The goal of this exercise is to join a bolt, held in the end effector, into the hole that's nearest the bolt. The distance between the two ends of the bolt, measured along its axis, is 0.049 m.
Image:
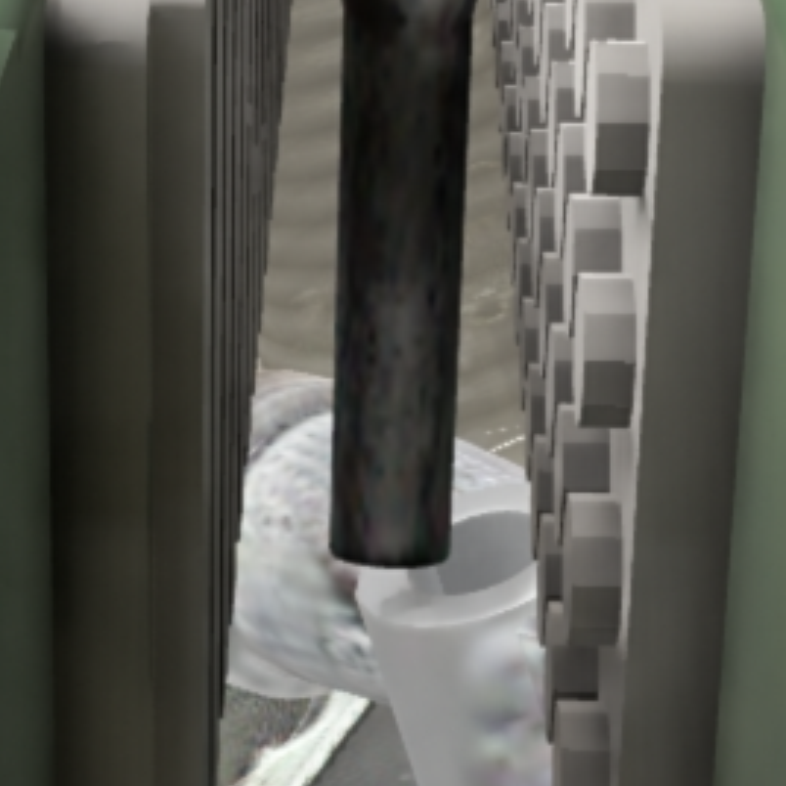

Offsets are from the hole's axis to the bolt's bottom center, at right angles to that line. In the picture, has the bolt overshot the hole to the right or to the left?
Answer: It has overshot to the left.
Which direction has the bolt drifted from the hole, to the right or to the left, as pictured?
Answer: It has drifted to the left.
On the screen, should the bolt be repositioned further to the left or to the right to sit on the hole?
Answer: It should be repositioned further to the right.
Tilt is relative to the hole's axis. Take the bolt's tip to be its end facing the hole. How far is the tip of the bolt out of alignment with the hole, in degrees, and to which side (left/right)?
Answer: 18 degrees, left
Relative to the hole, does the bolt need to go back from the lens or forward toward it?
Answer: Back from the lens, 2 mm.
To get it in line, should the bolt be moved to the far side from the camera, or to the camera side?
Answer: To the far side from the camera, 2 mm.
